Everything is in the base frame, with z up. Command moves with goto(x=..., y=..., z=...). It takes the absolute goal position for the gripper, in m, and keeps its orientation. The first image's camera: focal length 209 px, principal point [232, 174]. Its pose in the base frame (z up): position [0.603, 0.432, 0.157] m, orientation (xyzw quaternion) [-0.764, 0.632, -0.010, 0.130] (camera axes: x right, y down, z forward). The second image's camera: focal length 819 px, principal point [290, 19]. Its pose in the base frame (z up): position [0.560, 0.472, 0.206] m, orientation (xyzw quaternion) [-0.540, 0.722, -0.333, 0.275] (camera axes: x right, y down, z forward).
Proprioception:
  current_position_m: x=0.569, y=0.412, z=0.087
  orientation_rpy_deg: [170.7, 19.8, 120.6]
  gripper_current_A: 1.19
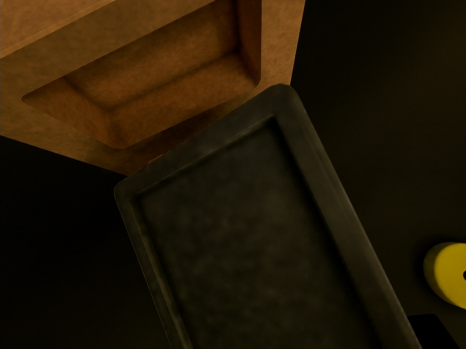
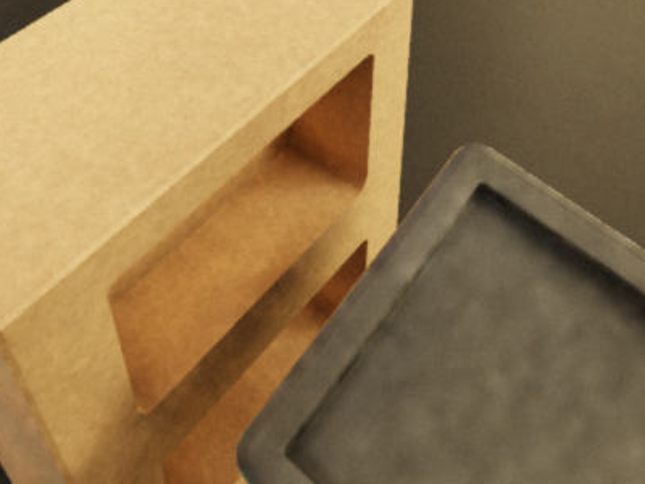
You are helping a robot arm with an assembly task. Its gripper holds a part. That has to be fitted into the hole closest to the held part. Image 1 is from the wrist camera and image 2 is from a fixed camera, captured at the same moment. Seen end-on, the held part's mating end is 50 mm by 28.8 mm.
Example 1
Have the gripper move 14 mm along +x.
goto(x=0.583, y=0.412, z=0.087)
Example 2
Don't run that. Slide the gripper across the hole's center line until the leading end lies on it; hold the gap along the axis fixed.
goto(x=0.567, y=0.415, z=0.096)
